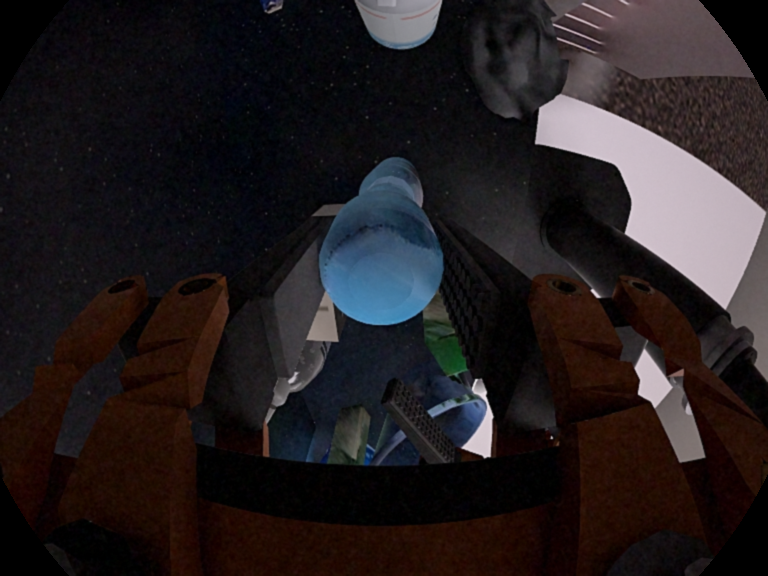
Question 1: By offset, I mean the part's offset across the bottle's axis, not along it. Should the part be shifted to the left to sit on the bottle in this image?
Yes
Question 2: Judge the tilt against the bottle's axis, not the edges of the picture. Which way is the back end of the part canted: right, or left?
It's canted right.
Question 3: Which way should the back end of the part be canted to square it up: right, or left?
It should be canted left.
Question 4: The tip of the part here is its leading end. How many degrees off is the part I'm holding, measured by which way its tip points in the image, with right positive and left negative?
-5°
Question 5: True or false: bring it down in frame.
True
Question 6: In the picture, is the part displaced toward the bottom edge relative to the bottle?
No
